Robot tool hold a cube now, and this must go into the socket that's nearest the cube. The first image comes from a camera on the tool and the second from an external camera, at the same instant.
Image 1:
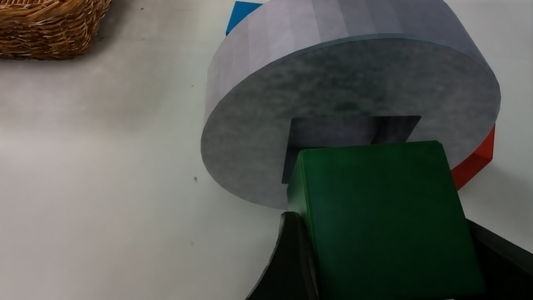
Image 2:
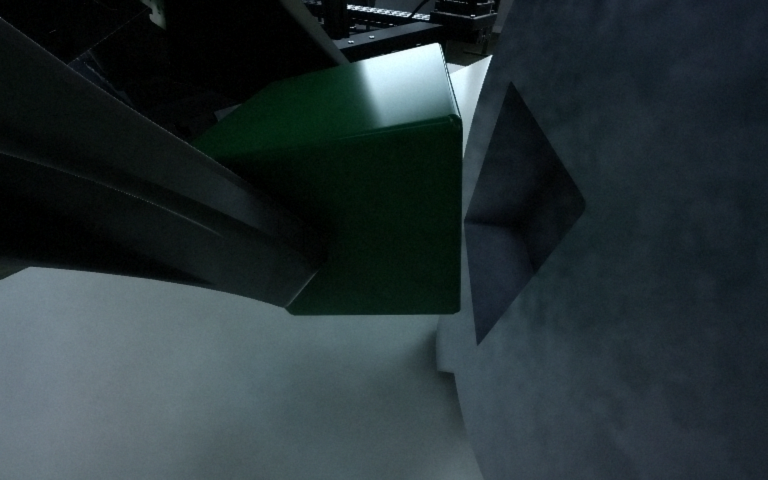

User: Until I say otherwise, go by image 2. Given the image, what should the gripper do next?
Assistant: Tilt the cube's rear end 11.1° up in the image and 5.7° towards the camera, pivoting on its leading end. Move the cube 8.9 mm down in the image and 5.3 mm away from the camera. Then push it straight in.
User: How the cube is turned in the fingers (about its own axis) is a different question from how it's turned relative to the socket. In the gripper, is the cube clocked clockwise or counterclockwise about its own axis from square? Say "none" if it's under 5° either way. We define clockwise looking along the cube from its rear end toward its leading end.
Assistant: none
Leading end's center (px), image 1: [351, 167]
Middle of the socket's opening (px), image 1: [342, 154]
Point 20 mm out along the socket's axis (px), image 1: [351, 193]
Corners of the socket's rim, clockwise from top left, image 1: [291, 117], [422, 115], [379, 181], [281, 184]
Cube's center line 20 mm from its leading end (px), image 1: [361, 216]
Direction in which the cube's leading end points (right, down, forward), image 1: [-0.09, -0.92, 0.38]
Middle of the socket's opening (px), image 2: [493, 217]
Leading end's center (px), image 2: [451, 179]
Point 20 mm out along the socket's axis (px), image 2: [420, 211]
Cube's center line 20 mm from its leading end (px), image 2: [375, 188]
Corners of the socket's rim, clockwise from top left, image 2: [510, 79], [588, 205], [477, 347], [463, 221]
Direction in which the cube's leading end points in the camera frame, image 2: [0.97, -0.07, -0.22]
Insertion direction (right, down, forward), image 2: [0.99, 0.10, -0.09]
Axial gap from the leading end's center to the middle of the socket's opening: 13.5 mm
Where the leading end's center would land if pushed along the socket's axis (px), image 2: [505, 184]
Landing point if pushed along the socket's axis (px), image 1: [345, 141]
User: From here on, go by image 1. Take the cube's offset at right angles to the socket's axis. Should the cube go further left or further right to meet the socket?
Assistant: left
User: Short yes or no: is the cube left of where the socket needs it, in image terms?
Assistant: No
